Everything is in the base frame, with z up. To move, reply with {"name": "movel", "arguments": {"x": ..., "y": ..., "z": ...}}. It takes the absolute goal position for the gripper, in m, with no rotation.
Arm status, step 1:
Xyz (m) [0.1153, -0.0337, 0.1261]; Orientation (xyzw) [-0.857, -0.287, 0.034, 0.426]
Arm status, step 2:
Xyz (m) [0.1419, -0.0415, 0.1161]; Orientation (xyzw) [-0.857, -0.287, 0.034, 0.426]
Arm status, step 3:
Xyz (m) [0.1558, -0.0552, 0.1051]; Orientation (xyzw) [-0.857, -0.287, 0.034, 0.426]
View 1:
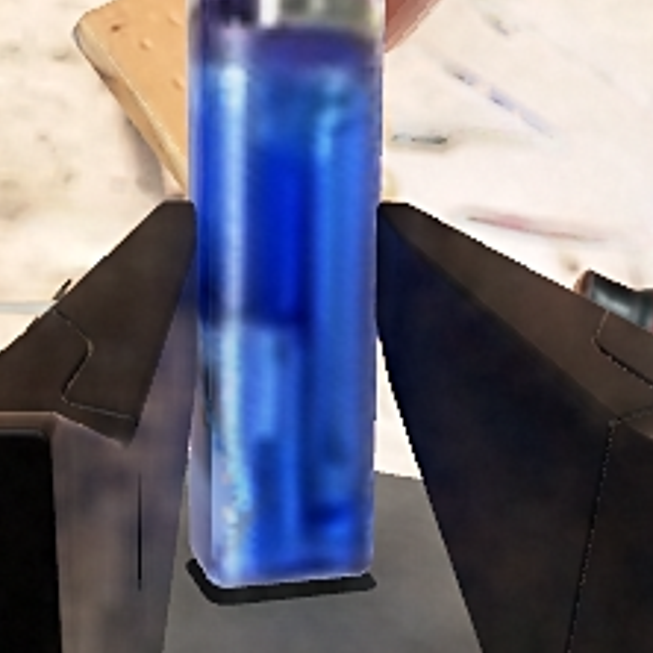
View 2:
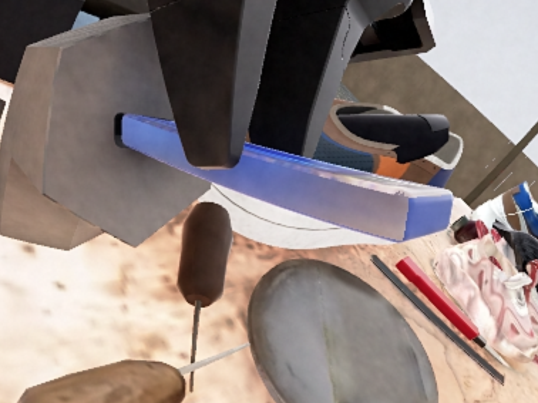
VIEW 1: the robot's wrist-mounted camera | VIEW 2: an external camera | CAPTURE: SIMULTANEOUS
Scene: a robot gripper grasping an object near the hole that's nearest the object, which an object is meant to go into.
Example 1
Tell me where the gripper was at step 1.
[0.1153, -0.0337, 0.1261]
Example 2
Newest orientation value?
[-0.857, -0.287, 0.034, 0.426]
